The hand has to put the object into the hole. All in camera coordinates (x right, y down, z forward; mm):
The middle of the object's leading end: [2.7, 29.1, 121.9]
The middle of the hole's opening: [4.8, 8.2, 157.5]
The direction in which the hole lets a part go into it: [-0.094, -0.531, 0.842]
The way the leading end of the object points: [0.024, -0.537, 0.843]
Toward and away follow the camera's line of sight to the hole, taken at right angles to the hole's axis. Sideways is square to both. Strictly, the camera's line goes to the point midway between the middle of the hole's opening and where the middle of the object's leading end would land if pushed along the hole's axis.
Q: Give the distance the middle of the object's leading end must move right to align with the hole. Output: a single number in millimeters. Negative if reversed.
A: +5.7
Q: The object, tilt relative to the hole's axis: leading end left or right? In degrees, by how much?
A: 7° right
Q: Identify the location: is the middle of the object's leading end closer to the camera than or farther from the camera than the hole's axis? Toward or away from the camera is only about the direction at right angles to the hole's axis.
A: closer
